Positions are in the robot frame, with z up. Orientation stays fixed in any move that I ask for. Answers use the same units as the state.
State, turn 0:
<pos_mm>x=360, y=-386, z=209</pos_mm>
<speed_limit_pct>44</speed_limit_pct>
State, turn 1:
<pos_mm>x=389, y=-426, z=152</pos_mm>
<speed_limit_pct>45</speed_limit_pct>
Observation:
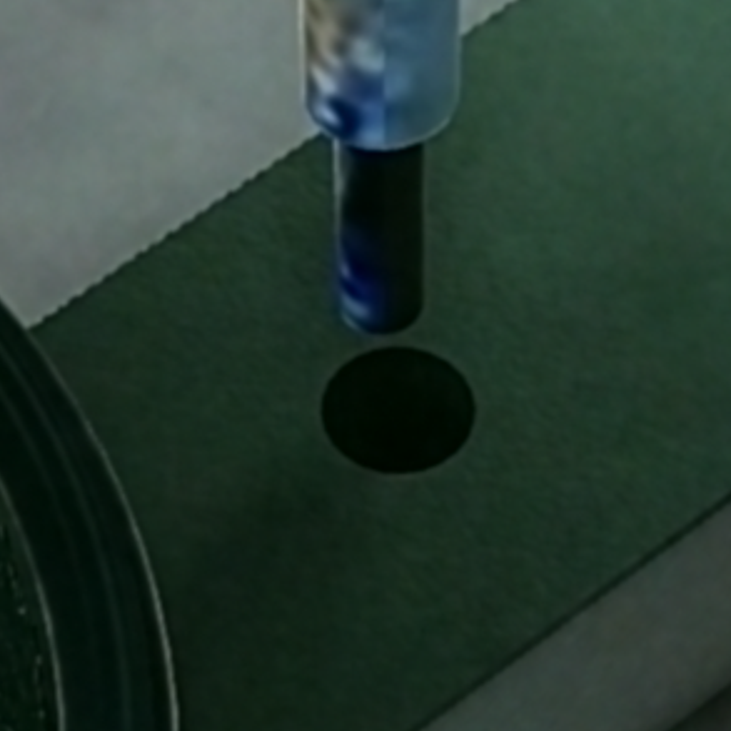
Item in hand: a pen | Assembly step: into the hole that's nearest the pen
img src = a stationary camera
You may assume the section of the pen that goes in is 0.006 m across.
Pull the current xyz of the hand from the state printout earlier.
x=389, y=-426, z=152
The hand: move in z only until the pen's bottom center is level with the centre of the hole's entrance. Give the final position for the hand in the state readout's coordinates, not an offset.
x=389, y=-426, z=145
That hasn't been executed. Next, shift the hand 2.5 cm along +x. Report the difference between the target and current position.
x=25, y=0, z=0
